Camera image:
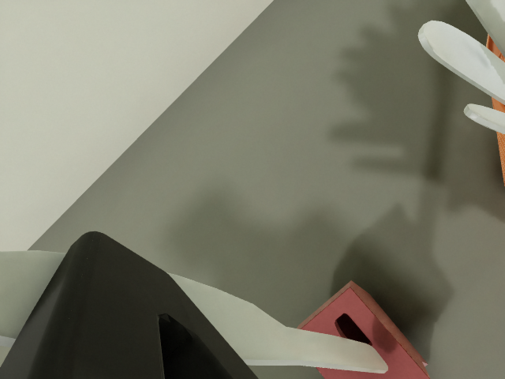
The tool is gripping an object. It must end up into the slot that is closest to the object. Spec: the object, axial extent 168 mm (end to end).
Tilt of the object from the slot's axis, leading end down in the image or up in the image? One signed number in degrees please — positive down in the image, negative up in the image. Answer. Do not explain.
14

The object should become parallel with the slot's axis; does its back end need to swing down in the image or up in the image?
down

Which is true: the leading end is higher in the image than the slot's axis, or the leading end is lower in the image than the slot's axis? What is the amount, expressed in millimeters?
7 mm lower

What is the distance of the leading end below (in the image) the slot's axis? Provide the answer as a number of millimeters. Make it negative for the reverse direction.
7

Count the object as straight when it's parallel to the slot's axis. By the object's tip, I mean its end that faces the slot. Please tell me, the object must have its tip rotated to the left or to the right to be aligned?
To the left.
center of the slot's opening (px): (351, 334)
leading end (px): (378, 358)
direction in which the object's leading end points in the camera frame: [0.43, 0.33, 0.84]

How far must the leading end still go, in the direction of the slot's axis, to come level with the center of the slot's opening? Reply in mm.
Unclear when looking along the axis: roughly 0 to 14 mm. A look from the side would help.
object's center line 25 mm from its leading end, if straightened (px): (381, 378)
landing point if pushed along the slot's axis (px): (378, 354)
